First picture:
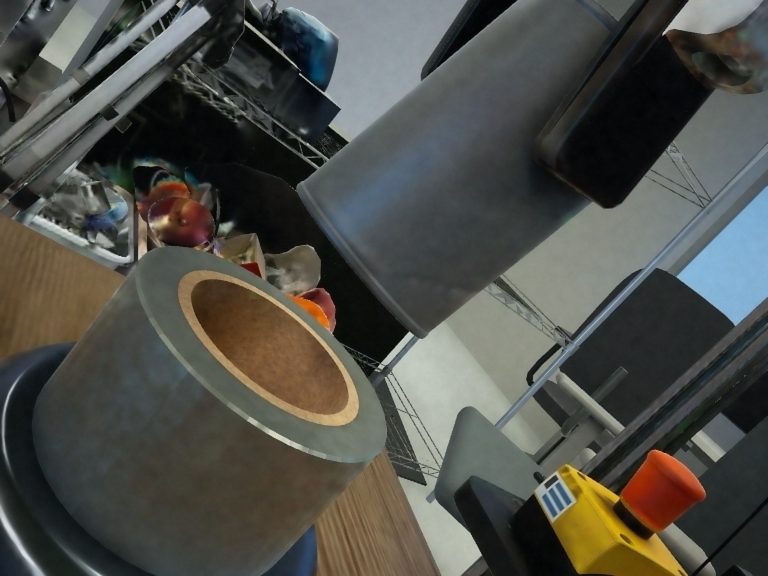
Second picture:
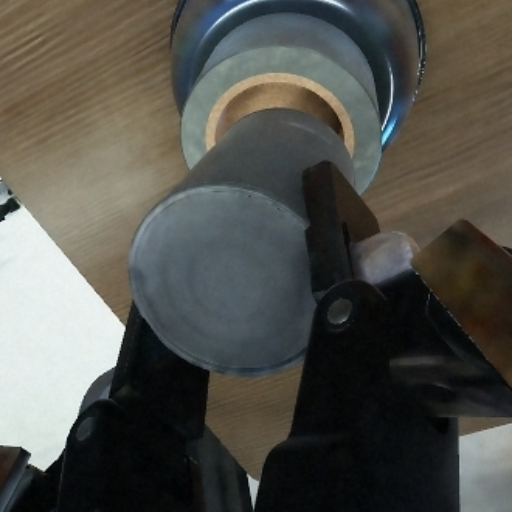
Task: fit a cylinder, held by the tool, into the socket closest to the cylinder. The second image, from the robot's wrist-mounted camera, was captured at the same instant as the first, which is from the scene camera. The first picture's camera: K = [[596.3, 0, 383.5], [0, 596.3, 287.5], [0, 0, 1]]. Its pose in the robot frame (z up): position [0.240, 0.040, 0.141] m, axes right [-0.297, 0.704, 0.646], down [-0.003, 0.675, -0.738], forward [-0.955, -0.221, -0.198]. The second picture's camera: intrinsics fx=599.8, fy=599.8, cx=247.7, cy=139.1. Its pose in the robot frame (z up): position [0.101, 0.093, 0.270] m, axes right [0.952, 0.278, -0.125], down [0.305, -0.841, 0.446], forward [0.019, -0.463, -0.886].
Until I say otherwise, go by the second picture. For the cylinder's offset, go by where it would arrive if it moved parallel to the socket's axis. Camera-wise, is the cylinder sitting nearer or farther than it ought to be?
nearer

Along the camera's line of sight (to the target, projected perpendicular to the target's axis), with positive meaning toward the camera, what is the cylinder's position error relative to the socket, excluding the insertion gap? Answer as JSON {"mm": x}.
{"mm": 3.4}

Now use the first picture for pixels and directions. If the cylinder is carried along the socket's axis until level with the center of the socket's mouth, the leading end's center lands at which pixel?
(281, 355)

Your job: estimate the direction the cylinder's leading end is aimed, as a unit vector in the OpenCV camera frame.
[-0.77, 0.63, 0.09]

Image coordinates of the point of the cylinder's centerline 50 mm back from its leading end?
(542, 113)

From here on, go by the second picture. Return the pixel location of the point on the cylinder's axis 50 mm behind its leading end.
(243, 254)

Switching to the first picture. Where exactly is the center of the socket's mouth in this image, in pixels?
(274, 343)

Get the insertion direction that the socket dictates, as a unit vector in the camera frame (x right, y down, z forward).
[-0.65, 0.74, 0.20]

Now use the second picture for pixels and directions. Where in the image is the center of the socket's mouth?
(278, 142)

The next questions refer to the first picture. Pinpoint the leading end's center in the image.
(360, 263)

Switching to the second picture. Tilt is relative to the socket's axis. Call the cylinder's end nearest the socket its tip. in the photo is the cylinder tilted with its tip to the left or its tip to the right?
right

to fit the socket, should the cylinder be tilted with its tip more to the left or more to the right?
left

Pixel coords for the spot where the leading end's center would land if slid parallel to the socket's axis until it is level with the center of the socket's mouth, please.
(288, 135)

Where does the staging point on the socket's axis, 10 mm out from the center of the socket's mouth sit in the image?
(276, 156)

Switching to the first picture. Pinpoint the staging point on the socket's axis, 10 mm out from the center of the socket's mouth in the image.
(301, 311)

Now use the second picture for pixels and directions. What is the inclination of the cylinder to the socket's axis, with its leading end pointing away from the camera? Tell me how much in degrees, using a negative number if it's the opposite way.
9

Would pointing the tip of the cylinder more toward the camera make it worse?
No

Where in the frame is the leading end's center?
(281, 177)
